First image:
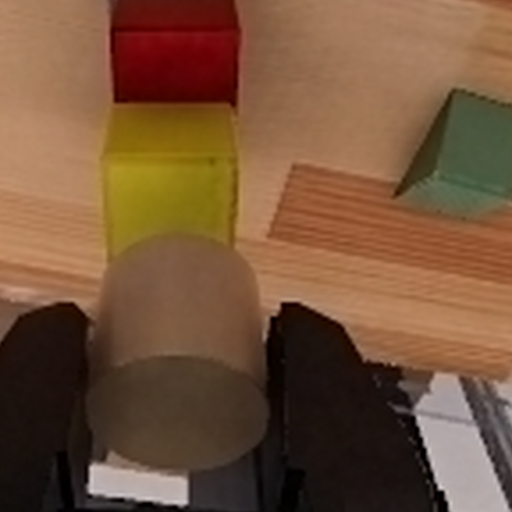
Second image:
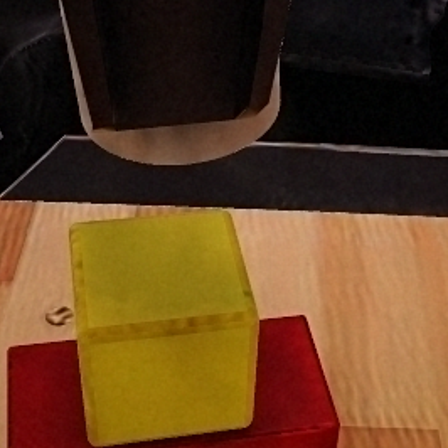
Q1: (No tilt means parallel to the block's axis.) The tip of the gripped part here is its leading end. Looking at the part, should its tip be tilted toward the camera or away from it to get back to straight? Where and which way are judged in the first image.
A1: away
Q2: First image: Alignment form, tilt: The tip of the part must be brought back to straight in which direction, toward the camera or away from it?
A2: The tip must be brought back 4° away from the camera.
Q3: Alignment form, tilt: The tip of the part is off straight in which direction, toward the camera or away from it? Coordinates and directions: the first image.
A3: The tip is off straight by 4° toward the camera.
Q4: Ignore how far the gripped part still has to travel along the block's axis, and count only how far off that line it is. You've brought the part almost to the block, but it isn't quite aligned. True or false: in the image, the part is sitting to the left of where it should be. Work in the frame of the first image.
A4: False
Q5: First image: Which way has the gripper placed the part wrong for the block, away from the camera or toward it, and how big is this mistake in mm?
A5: Toward the camera, 4.0 mm.
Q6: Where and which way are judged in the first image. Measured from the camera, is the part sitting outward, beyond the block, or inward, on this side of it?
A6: Inward
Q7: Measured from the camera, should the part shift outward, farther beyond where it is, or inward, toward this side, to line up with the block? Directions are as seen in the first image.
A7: Outward
